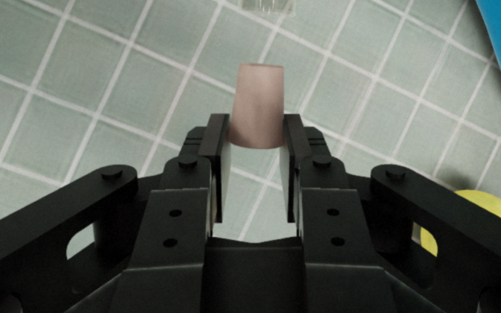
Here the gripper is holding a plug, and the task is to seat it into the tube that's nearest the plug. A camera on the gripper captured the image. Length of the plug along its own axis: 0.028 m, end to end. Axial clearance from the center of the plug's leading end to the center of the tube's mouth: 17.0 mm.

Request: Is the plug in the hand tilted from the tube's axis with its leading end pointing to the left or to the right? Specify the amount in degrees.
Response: 0°
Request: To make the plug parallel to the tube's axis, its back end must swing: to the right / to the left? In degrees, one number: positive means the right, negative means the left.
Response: 0
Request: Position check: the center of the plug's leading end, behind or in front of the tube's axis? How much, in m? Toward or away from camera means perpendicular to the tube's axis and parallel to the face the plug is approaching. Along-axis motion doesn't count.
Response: Hard to tell from this view: probably between 0.0070 m in front and 0.0180 m behind. I'd look again from closer, or from another side.
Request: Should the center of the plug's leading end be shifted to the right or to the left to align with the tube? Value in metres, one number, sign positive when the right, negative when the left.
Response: 0.0003
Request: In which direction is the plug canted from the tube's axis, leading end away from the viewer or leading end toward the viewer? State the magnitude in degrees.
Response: 1° away
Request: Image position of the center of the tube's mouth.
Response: [266, 14]
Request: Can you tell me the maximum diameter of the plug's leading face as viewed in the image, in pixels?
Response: 45
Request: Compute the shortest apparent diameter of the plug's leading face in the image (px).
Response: 2
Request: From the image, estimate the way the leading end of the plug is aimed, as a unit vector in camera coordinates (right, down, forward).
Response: [0.08, -0.99, -0.09]
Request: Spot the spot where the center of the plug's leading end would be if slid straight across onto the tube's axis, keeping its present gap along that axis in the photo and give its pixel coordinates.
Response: [262, 65]
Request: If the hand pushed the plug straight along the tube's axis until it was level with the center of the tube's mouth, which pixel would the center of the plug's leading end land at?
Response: [265, 15]
